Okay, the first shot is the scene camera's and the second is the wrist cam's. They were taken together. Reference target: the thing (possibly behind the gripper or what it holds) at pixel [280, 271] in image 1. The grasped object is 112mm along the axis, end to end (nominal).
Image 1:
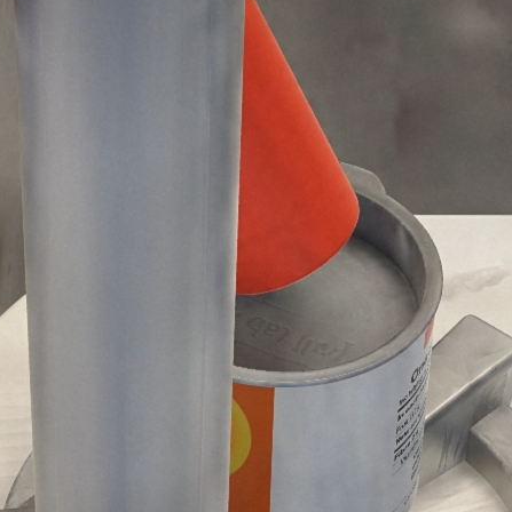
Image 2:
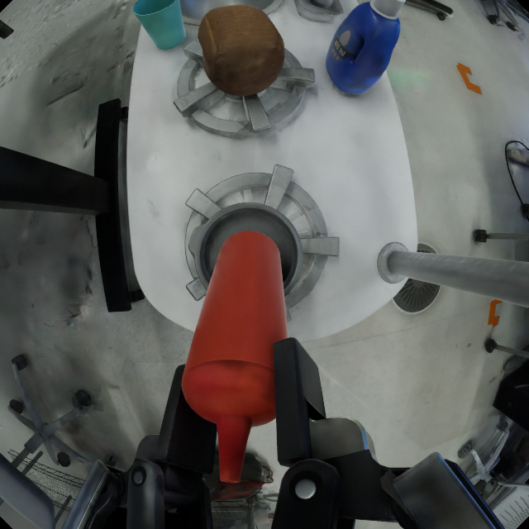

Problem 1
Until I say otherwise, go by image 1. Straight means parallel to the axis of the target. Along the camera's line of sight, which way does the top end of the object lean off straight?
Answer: Away from the camera
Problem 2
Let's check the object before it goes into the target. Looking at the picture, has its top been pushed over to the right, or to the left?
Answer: Left
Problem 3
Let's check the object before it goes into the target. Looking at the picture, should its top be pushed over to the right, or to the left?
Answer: Right
